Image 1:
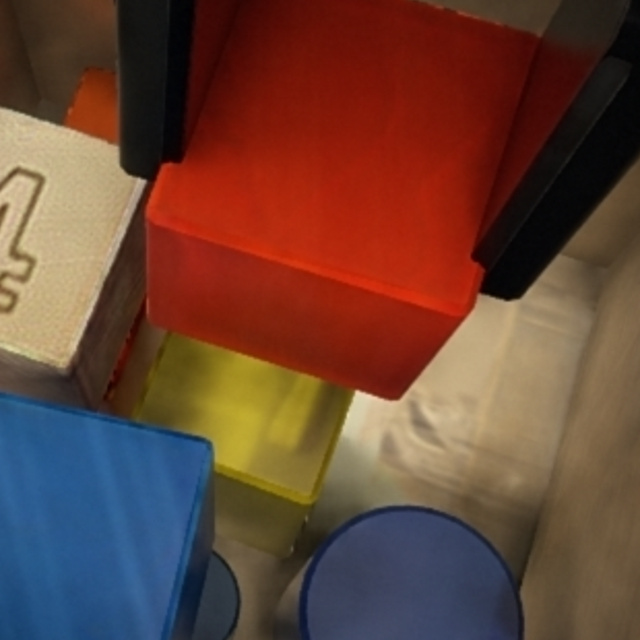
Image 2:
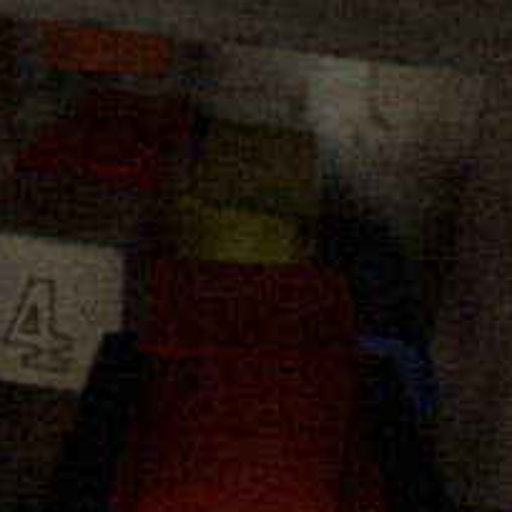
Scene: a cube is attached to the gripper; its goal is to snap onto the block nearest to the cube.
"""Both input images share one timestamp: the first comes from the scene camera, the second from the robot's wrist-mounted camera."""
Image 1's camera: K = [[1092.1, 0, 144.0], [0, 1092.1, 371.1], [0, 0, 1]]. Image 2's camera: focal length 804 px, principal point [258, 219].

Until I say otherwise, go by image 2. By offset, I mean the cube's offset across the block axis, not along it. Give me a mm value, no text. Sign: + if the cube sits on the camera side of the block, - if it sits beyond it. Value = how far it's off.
5.9

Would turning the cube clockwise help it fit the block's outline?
Yes.

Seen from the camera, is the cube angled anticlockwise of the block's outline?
Yes

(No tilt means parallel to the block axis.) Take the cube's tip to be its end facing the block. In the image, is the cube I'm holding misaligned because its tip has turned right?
No

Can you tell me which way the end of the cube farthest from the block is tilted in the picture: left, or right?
Right

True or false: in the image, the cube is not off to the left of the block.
True

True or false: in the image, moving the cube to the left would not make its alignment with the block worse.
True
